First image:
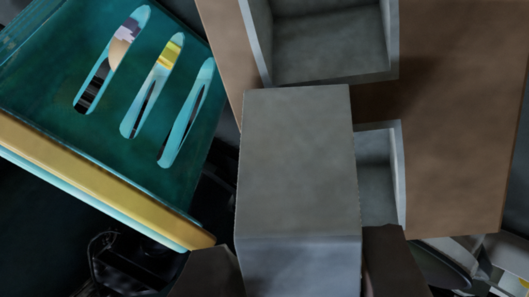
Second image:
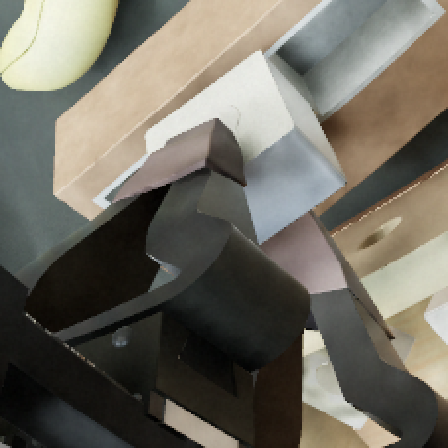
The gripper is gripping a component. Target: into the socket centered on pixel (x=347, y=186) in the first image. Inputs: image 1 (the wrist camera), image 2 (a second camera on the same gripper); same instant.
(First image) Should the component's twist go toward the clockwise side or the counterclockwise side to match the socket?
counterclockwise
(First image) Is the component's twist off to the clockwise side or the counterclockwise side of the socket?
clockwise
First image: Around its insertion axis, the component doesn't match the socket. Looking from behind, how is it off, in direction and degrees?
Clockwise by 5°
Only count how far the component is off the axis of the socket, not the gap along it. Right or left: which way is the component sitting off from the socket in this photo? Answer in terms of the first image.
left
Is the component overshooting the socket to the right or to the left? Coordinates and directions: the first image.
left
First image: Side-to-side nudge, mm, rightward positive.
10.5 mm
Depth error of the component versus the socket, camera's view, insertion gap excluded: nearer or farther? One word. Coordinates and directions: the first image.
nearer
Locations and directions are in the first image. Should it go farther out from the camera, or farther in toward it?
Farther out from the camera, 21.1 mm.
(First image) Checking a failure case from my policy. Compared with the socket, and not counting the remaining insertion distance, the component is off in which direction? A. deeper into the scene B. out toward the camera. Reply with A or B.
B
